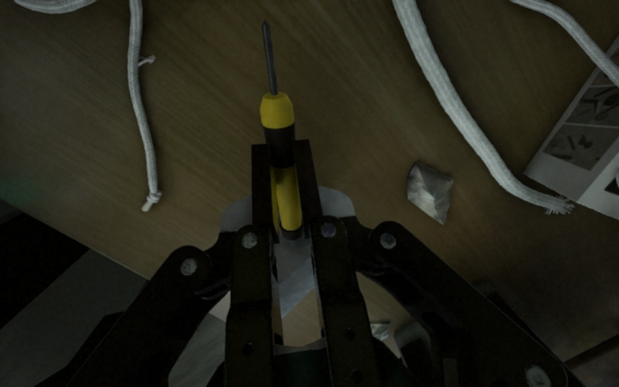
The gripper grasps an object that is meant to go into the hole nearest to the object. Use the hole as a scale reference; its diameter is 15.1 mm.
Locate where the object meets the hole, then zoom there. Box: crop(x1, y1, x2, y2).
crop(220, 160, 360, 300)
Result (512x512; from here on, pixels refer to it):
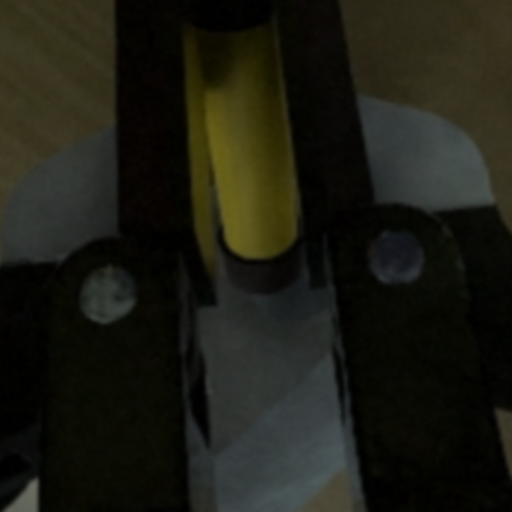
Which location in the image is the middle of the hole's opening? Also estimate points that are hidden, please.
[294, 280]
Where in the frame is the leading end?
[266, 272]
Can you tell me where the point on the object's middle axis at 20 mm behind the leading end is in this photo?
[254, 179]
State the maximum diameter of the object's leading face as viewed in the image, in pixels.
75
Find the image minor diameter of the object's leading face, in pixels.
55
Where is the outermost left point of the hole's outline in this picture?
[250, 293]
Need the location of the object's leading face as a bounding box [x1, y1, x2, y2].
[229, 245, 303, 301]
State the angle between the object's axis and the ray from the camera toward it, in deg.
42.6
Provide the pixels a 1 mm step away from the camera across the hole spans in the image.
5.2
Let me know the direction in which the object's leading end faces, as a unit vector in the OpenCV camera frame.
[0.05, 0.78, 0.63]
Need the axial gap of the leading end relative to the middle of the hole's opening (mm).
7.2
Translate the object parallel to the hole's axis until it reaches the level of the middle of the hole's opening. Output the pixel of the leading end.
[273, 294]
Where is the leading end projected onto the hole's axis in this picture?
[288, 258]
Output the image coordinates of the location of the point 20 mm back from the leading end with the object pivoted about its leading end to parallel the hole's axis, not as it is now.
[245, 203]
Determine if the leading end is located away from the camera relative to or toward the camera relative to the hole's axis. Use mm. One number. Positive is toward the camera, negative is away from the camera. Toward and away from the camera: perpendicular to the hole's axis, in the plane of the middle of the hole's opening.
+1.3
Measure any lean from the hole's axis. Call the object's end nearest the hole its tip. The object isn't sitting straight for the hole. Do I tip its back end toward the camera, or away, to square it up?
Toward
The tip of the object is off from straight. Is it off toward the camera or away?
toward
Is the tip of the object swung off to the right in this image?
No.
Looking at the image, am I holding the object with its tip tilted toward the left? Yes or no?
Yes
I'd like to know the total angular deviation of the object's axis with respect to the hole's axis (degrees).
13.0
